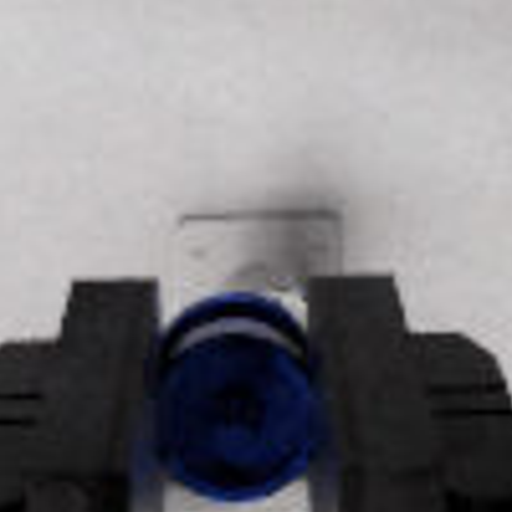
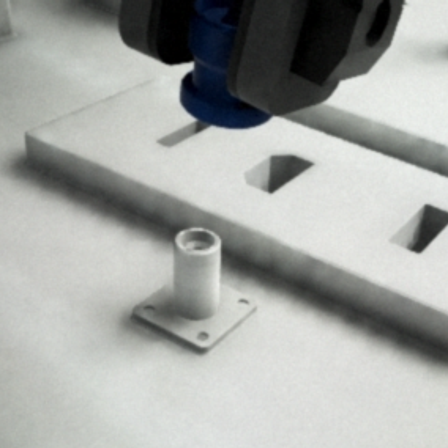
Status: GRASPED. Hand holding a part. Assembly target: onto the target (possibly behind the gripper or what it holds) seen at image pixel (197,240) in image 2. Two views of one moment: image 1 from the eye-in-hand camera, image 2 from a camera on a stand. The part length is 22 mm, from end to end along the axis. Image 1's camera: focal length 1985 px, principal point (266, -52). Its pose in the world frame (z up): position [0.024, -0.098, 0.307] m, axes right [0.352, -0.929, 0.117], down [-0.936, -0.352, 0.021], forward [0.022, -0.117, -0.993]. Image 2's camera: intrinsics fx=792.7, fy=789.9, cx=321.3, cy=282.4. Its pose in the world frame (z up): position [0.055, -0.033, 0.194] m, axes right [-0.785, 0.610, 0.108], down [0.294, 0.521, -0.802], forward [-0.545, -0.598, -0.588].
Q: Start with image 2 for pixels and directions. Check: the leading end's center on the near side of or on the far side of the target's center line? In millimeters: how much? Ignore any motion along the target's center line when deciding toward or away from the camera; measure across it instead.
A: Near side, 6 mm
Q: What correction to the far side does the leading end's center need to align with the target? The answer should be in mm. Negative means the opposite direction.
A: +6
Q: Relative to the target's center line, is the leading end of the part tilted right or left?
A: Left
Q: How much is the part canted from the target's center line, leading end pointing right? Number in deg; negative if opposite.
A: -4
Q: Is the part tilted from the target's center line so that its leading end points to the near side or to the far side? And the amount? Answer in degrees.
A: Far side, 4 degrees
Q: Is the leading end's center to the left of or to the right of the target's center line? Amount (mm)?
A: Right, 4 mm
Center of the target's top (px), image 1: (277, 331)
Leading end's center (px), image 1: (235, 375)
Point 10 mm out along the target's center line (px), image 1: (290, 353)
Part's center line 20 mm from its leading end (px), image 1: (235, 437)
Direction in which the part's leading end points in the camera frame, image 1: [-0.02, -0.01, 1.00]
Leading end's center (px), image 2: (227, 106)
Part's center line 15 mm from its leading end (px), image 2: (239, 9)
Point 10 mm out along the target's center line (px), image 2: (198, 190)
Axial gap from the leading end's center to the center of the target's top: 28 mm
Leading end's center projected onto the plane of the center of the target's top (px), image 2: (220, 261)
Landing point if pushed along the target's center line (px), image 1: (205, 307)
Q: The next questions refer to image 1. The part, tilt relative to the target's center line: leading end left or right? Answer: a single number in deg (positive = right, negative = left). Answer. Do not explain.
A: +6
